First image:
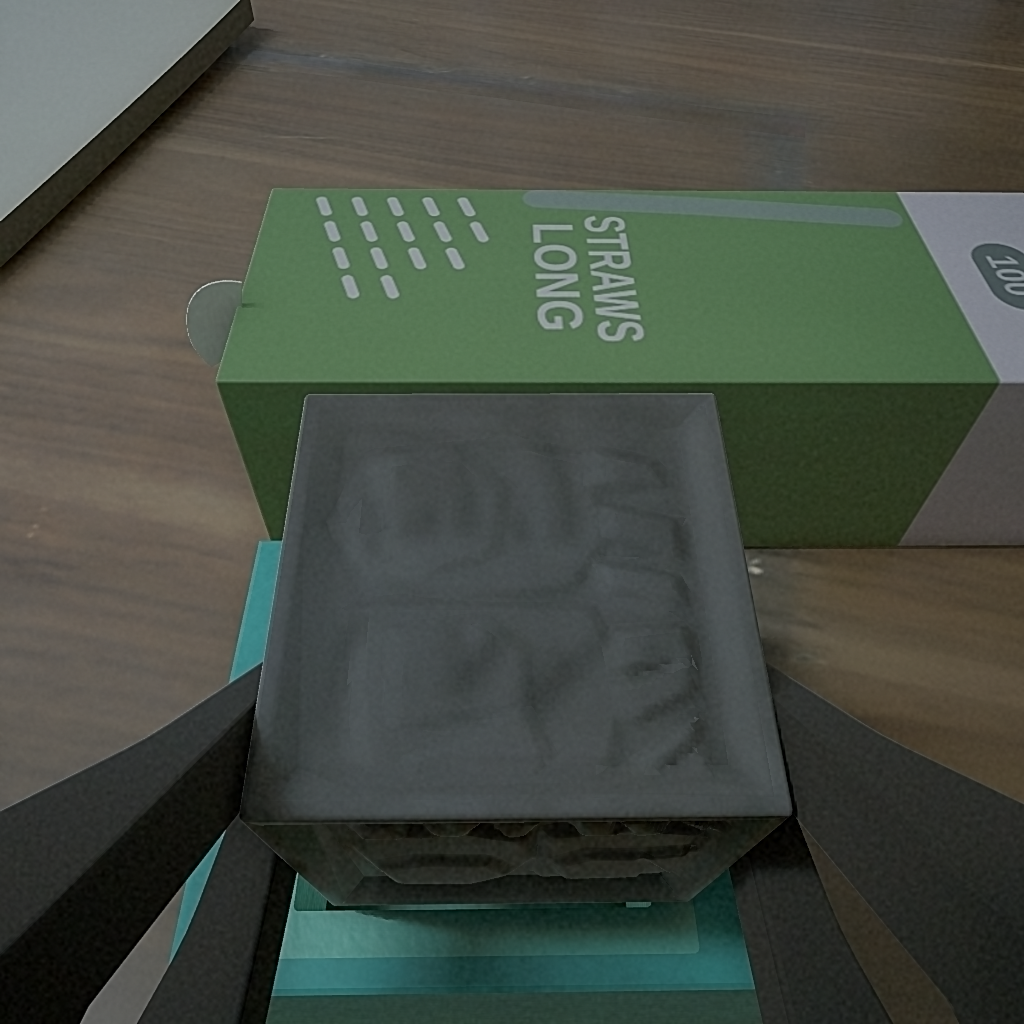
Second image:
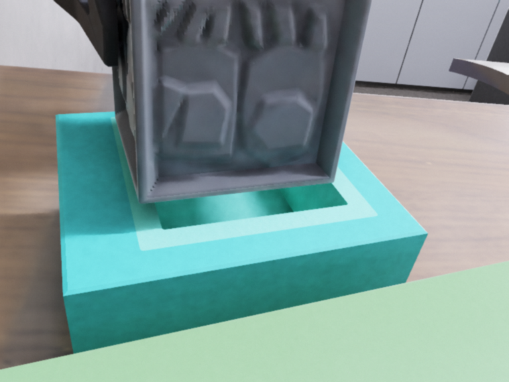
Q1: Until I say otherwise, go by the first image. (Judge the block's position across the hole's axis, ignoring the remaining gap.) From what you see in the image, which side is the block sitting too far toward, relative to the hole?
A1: The right

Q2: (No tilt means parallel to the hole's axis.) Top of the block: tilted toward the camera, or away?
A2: Toward

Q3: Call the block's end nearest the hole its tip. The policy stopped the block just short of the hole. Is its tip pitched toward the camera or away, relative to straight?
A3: Its tip is pitched away from the camera.

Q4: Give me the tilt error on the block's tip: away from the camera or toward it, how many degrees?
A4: Away from the camera, 5.6°
